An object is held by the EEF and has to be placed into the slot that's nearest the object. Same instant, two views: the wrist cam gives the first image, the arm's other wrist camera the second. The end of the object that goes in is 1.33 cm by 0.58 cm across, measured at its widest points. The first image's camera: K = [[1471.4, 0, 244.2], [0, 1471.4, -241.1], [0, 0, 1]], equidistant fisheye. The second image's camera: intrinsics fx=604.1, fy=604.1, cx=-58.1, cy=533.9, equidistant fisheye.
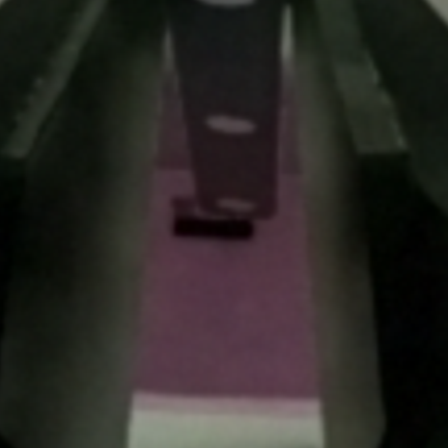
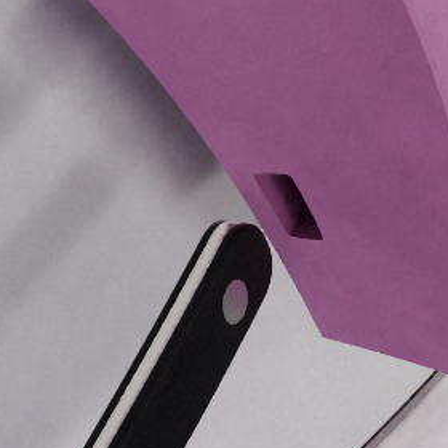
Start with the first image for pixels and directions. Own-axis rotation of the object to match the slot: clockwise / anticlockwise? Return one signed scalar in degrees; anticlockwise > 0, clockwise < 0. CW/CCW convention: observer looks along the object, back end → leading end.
4
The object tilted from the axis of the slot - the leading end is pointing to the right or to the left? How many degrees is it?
0°
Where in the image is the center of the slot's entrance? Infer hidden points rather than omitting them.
(211, 217)
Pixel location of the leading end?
(238, 204)
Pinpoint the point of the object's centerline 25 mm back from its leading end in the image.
(236, 167)
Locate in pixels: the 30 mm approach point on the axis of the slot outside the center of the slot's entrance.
(206, 177)
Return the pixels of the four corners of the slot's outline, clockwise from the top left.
(169, 195), (255, 199), (253, 240), (166, 236)
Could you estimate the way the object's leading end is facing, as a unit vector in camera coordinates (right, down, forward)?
[0.01, 0.50, 0.86]
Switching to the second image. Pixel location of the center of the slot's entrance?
(289, 207)
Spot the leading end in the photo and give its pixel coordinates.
(252, 232)
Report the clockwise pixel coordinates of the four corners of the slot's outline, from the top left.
(250, 173), (290, 174), (325, 241), (288, 236)
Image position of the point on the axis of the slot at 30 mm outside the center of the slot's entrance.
(212, 359)
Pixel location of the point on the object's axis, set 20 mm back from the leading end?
(195, 341)
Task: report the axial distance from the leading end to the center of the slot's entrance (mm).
10.1
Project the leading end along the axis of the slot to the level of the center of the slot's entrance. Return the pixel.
(275, 185)
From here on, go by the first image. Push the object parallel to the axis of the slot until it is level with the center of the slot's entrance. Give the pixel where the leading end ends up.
(238, 217)
